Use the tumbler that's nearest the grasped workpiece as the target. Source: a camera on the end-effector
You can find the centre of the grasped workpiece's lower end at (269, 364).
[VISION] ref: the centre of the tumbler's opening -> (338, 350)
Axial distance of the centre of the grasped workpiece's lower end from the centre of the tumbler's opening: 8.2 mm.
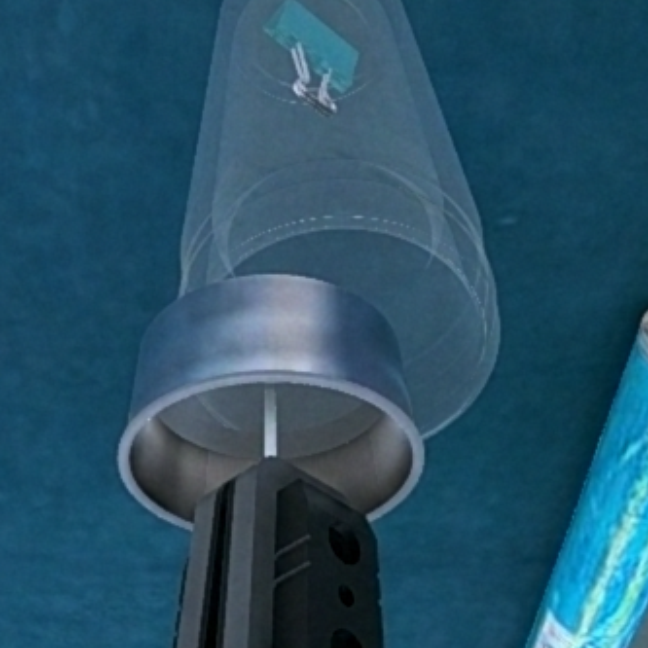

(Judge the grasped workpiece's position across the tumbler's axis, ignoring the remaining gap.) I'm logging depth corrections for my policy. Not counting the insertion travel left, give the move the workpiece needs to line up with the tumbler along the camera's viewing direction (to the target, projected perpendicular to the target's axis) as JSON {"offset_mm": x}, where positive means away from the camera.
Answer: {"offset_mm": 4.0}
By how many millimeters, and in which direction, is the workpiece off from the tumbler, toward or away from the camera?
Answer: 4.0 mm toward the camera
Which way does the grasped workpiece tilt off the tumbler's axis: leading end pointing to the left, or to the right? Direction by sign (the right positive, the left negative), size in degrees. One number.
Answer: -0.5
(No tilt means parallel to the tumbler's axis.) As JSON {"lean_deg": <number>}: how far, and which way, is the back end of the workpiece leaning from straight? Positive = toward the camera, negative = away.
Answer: {"lean_deg": -11.4}
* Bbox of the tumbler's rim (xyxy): [197, 230, 480, 451]
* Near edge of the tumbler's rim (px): (337, 229)
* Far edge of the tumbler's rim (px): (339, 452)
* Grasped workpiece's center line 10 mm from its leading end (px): (270, 409)
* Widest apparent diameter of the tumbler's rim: 285 px
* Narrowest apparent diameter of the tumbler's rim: 220 px
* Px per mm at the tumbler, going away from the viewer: 4.0
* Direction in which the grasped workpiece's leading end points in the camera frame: [0.00, -0.70, 0.71]
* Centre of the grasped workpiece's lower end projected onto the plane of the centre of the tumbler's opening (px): (270, 336)
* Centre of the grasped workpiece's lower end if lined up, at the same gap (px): (340, 378)
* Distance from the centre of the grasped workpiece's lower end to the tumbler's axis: 13.6 mm
